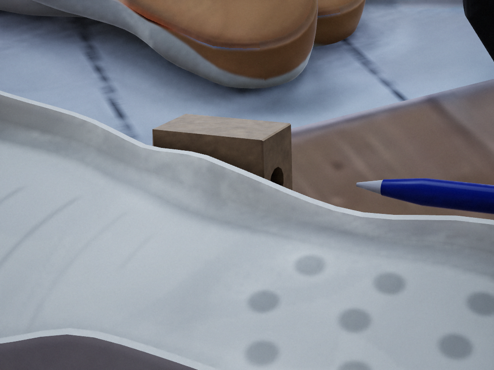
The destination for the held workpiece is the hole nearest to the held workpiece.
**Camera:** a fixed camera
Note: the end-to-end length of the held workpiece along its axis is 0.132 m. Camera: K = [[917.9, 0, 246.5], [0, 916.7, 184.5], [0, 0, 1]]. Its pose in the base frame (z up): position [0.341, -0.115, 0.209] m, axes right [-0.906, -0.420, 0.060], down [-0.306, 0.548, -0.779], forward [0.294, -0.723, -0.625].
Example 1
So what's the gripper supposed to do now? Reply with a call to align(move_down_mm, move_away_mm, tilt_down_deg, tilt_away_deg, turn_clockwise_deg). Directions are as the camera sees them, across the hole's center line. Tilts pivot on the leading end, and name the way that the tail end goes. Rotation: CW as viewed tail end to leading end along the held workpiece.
align(2.5, -2.0, 0, 0, 0)
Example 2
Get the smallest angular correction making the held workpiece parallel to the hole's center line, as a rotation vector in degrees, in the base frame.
[0, 0, 0]
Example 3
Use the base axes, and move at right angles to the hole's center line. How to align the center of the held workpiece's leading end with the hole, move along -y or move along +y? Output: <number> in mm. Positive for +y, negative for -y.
3.0
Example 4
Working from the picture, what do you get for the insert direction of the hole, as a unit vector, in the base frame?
[0.97, 0.00, -0.24]
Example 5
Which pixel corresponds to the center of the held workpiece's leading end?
(356, 184)
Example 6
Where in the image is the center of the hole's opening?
(276, 183)
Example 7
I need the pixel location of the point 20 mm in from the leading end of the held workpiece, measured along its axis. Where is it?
(423, 192)
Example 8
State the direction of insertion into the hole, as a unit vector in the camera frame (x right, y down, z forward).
[-0.89, -0.11, 0.43]
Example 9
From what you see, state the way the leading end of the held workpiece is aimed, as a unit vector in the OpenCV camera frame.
[-0.89, -0.11, 0.44]
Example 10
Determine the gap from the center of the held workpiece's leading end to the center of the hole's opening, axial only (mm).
24.5
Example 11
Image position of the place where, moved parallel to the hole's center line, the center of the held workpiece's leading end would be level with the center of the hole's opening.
(280, 175)
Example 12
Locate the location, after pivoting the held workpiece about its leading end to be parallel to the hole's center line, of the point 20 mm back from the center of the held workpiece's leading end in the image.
(423, 192)
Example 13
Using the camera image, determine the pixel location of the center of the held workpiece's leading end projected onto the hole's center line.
(353, 192)
